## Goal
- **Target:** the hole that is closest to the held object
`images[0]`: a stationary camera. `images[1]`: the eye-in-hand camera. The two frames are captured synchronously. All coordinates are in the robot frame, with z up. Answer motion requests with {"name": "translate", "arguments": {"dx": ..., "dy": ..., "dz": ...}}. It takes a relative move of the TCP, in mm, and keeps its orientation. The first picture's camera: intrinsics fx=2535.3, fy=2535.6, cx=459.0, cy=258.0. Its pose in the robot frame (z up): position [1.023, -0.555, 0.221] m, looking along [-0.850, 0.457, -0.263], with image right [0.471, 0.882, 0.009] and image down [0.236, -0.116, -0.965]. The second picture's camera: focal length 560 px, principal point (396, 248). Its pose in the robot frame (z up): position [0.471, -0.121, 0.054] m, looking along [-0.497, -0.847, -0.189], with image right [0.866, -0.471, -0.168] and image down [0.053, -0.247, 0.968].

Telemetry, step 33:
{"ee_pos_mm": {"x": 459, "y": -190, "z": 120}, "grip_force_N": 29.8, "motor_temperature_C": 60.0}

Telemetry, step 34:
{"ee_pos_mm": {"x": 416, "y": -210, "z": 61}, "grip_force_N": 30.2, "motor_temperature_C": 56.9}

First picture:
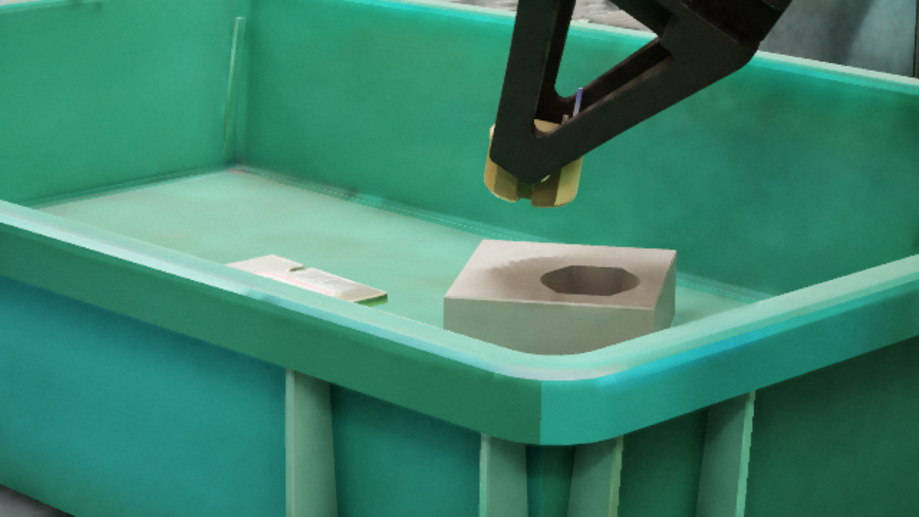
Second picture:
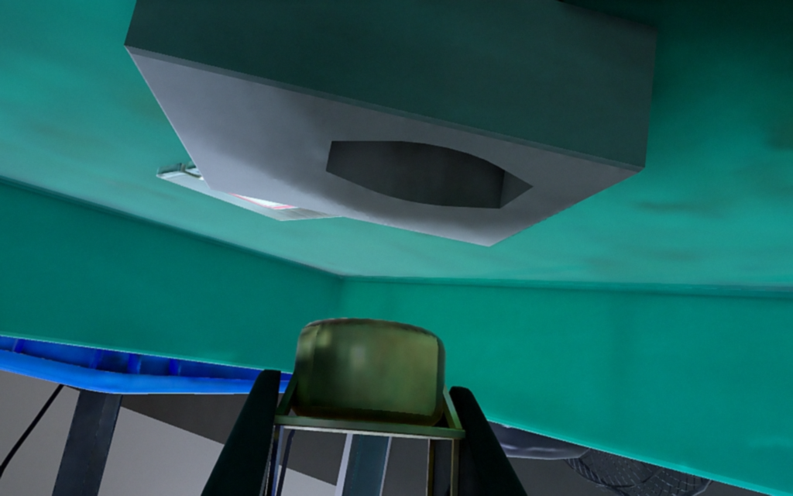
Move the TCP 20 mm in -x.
{"name": "translate", "arguments": {"dx": -20, "dy": 0, "dz": 0}}
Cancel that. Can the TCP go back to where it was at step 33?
{"name": "translate", "arguments": {"dx": 43, "dy": 20, "dz": 59}}
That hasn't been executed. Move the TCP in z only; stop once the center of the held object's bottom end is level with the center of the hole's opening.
{"name": "translate", "arguments": {"dx": 0, "dy": 0, "dz": -24}}
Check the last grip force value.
30.2 N
